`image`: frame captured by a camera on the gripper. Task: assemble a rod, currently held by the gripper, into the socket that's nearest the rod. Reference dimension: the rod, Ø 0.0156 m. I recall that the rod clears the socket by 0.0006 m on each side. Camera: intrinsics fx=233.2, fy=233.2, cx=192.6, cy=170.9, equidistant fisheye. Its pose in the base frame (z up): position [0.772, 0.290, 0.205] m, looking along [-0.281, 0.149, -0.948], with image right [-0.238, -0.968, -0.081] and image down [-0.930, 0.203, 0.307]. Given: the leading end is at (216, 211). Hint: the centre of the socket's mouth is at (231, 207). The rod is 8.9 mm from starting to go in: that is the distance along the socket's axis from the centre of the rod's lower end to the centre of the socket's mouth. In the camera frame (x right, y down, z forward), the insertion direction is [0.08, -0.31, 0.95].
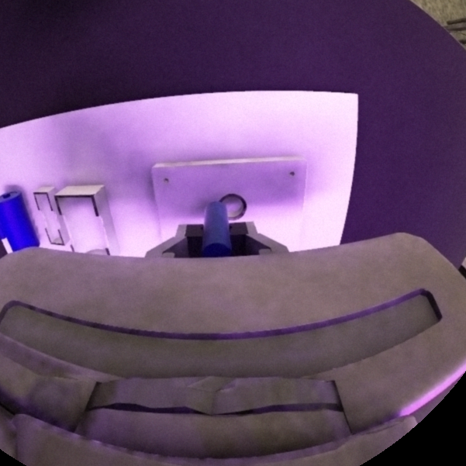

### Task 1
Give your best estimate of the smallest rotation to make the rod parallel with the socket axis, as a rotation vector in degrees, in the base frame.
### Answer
[0, 0, 0]
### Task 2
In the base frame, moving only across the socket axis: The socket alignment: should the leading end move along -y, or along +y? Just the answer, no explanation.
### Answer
-y
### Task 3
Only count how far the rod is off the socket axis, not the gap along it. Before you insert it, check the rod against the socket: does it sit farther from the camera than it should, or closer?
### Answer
Closer
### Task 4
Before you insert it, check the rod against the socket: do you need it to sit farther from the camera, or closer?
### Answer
Farther
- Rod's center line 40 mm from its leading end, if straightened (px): (216, 245)
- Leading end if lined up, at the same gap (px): (232, 213)
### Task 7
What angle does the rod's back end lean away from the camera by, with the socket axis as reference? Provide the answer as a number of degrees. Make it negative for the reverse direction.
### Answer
0
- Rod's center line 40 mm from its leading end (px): (216, 245)
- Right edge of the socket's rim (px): (243, 206)
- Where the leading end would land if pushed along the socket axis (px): (215, 205)
